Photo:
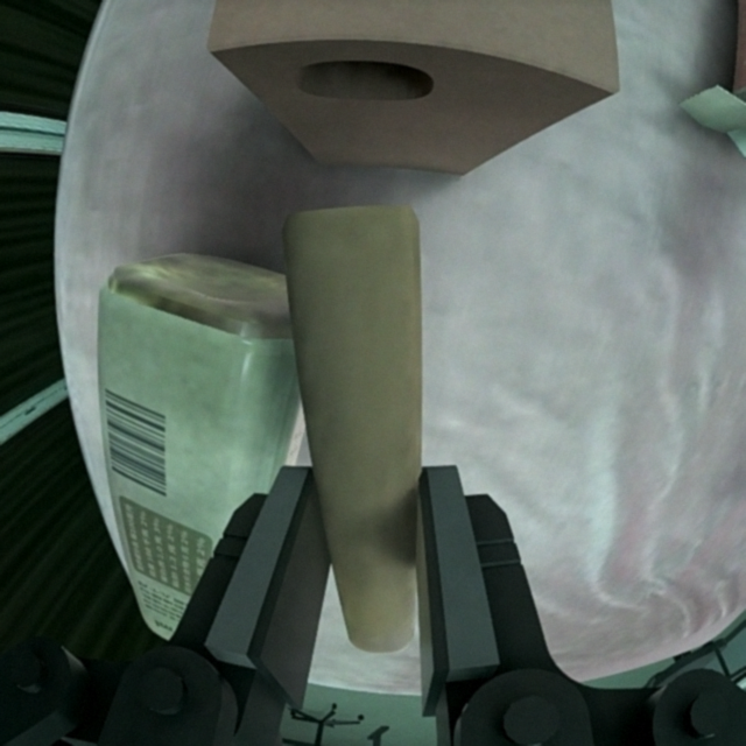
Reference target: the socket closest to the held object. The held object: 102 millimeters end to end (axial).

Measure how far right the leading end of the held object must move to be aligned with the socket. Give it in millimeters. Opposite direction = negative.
0.5
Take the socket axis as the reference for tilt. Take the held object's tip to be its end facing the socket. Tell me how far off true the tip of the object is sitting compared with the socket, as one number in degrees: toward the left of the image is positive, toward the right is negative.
7°
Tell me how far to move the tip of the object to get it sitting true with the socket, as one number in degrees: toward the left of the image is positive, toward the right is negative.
-7°
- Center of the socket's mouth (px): (362, 82)
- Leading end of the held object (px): (349, 209)
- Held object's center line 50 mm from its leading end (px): (370, 510)
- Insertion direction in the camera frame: [0.07, -0.92, -0.38]
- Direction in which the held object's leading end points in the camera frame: [-0.05, -0.92, -0.38]
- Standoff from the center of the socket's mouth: 18.4 mm
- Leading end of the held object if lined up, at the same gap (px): (353, 210)
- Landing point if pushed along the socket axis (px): (359, 81)
